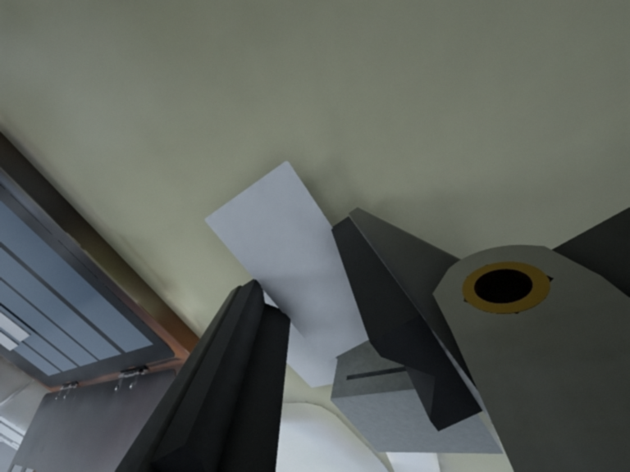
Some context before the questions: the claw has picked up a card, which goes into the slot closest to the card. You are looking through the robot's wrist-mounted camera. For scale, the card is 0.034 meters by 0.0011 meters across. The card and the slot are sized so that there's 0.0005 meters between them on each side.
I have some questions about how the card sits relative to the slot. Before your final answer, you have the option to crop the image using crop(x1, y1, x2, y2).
crop(150, 130, 480, 460)
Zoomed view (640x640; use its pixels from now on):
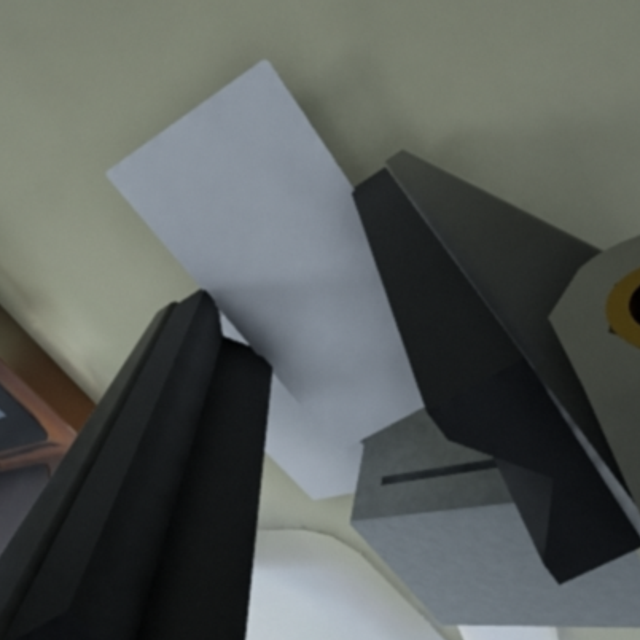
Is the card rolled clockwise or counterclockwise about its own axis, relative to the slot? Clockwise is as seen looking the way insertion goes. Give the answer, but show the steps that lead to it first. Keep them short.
Across its leading end, its midline runs from (339,449) to (478,375)
Matched to the slot, that would run from (341,427) to (484,396)
So it's rolled about 19° counterclockwise
Answer: Counterclockwise
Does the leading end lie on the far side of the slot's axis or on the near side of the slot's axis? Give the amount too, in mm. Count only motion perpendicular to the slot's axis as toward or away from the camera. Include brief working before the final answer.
Leading end at (407,413), slot at (450,470)
Gap along the axis ≈ 16.1 mm
Pushed straight in, it lands at (444,462)
Its miss has a component of 10.0 px to the far side
Scale that way ≈ 3.98 px/mm
Offset = 10.0 / 3.98 = 2.5 mm
Answer: 2.5 mm to the far side
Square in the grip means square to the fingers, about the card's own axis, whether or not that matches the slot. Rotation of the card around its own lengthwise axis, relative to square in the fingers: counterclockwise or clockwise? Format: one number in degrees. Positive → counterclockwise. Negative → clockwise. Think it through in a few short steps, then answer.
Across its leading end, its midline runs from (339,449) to (478,375)
Square in the fingers, that would run from (339,450) to (478,375)
So it's rolled about 1° clockwise
Answer: -1
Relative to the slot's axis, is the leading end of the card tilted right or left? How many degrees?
1° left
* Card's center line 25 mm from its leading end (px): (343,329)
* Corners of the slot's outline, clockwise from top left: (382,476), (531,452), (532,462), (380,485)
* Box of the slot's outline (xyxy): [380, 452, 532, 485]
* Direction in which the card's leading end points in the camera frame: [0.55, 0.79, 0.27]
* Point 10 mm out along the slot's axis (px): (427,440)
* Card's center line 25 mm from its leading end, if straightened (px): (341,329)
